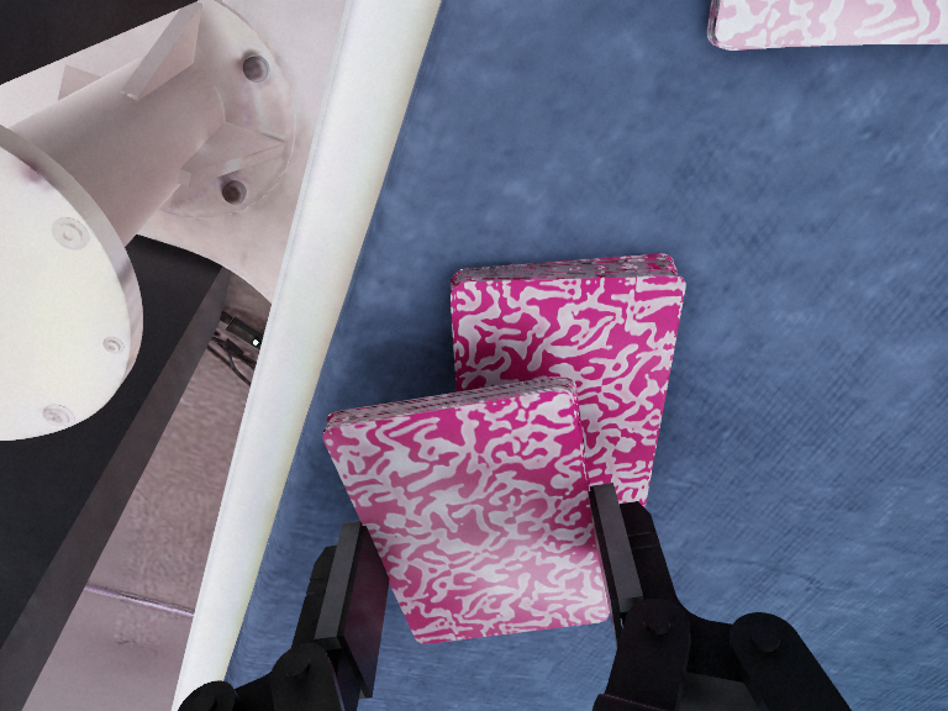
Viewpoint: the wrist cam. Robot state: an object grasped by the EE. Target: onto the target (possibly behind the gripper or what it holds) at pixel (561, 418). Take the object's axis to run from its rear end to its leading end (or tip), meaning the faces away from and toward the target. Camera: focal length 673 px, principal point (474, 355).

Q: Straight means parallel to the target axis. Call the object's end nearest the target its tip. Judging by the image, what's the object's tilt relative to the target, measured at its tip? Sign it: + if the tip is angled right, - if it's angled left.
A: 3°
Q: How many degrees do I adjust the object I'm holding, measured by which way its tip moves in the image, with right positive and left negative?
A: -3°
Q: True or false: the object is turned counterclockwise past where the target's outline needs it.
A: True
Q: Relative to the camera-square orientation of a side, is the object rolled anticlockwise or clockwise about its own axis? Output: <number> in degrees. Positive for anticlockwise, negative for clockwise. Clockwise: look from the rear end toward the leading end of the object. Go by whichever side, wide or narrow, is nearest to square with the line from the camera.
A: 11
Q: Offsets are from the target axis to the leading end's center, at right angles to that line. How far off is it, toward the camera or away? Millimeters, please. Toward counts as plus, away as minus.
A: -11 mm
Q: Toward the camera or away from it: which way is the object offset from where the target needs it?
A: Away
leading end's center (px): (483, 521)
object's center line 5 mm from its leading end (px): (483, 536)
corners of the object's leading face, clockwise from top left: (322, 412), (573, 371), (609, 607), (417, 630)
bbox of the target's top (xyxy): [453, 275, 690, 530]
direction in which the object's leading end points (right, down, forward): [0.00, -0.57, 0.82]
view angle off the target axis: 41 deg
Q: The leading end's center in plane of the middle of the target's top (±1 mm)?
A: no
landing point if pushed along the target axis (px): (478, 459)
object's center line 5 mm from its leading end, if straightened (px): (484, 536)
